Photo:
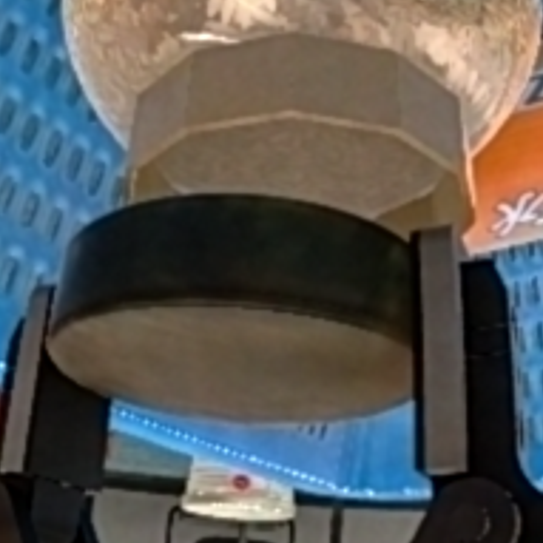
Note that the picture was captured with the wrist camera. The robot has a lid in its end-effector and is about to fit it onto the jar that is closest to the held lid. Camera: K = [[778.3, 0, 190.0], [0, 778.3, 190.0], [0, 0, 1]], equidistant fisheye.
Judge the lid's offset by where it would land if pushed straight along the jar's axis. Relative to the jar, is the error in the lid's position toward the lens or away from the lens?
Away from the lens

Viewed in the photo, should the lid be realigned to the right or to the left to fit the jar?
Right
